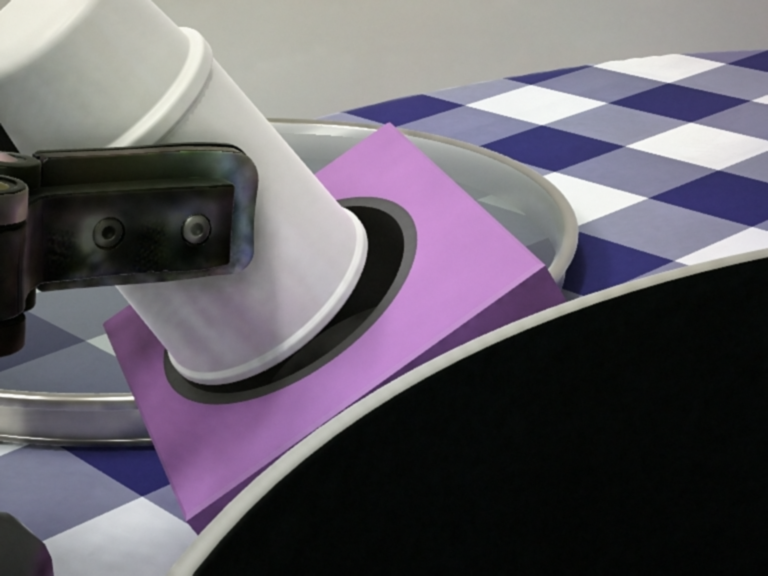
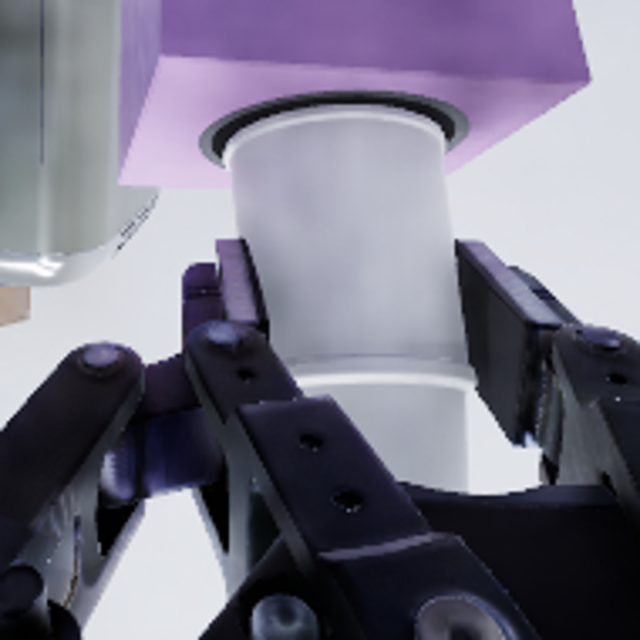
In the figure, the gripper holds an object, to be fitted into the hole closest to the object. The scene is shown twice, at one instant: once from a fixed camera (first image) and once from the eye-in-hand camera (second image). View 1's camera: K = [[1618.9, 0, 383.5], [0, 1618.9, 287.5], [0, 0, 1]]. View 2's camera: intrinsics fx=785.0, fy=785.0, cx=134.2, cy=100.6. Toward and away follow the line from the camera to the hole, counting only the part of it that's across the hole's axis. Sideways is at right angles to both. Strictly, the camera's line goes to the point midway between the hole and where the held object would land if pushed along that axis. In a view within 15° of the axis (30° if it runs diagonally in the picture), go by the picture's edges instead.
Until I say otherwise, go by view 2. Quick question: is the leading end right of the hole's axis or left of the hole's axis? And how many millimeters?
0.1 mm right
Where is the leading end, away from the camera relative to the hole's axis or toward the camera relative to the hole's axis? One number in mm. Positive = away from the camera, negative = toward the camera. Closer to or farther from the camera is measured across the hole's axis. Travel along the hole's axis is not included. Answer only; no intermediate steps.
-3.0
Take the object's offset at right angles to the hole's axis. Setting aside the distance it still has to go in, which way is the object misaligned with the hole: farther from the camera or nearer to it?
Nearer
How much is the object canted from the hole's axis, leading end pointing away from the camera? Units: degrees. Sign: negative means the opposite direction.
3.2
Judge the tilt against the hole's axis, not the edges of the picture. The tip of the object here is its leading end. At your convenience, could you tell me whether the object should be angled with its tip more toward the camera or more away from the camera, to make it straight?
Toward
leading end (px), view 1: x=268, y=295
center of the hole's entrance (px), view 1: x=287, y=295
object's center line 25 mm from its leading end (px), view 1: x=191, y=202
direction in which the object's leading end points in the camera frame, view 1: [0.52, 0.68, 0.51]
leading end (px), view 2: x=331, y=149
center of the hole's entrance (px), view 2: x=330, y=141
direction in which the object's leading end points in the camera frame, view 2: [0.01, -0.89, 0.45]
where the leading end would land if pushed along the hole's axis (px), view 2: x=330, y=137
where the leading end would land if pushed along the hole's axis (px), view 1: x=276, y=306
